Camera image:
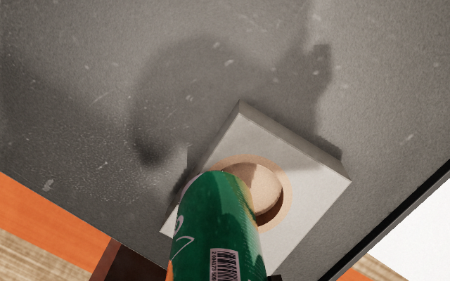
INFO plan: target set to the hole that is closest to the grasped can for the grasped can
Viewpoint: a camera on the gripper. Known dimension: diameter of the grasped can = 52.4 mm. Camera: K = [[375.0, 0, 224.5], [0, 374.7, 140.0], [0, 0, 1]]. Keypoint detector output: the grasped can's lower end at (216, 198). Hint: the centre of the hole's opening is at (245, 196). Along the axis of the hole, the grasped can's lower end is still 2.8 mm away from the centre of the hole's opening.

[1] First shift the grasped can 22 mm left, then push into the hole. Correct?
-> No. That move goes the wrong way. Tilt the grasped can's tail end 4° left, pivoting on its leading end. Shift the grasped can 22 mm right. Then guide it straight in.
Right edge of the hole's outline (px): (283, 199)
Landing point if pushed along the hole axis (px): (216, 196)
